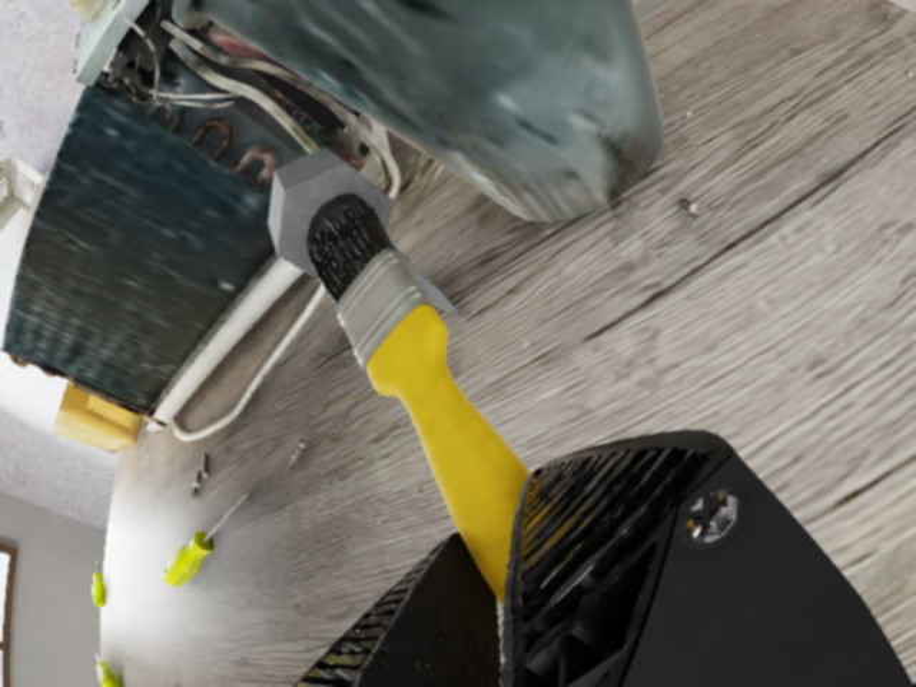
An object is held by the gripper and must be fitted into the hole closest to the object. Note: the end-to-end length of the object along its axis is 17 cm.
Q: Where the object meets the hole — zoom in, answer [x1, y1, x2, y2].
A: [160, 110, 570, 520]
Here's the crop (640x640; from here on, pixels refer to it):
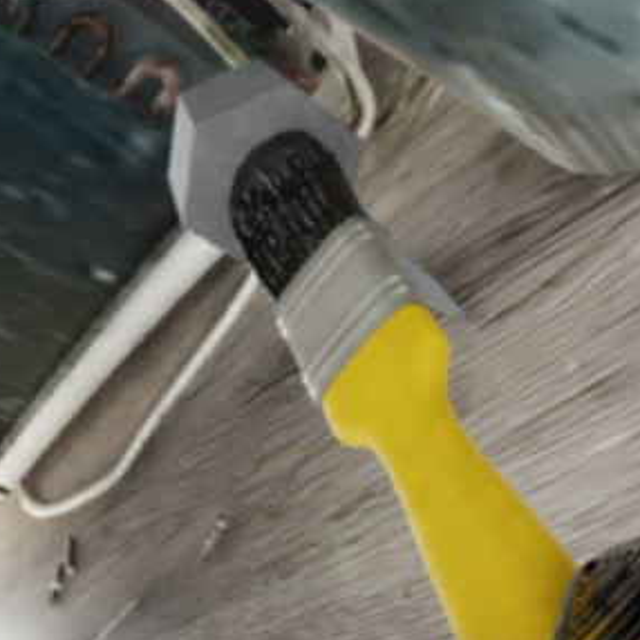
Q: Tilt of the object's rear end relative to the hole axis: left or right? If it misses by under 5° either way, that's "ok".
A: ok
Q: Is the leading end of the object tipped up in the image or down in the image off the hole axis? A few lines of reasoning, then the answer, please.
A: Leading end at (280, 191)
50 mm back along its center line: (358, 333)
If it were straight, that would be at (351, 290)
The difference has a component of 47.2 px down in the image
At about 5.02 px/mm, that's 47.2 / 5.02 = 9.4 mm
Its rear end leans asin(9.4 / 50) = 11° that way, so its leading end points up in the image
Final answer: up
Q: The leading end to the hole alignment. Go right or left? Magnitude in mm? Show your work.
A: Leading end at (280, 191), hole at (274, 182)
Gap along the axis ≈ 17.8 mm
Pushed straight in, it lands at (264, 168)
Its miss has a component of 8.3 px left
Scale that way ≈ 3.95 px/mm
Offset = 8.3 / 3.95 = 2.1 mm
Final answer: 2.1 mm right
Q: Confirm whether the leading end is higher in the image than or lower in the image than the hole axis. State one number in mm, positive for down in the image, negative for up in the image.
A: -4.2
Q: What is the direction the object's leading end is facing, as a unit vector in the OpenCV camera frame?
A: [-0.46, -0.67, 0.59]
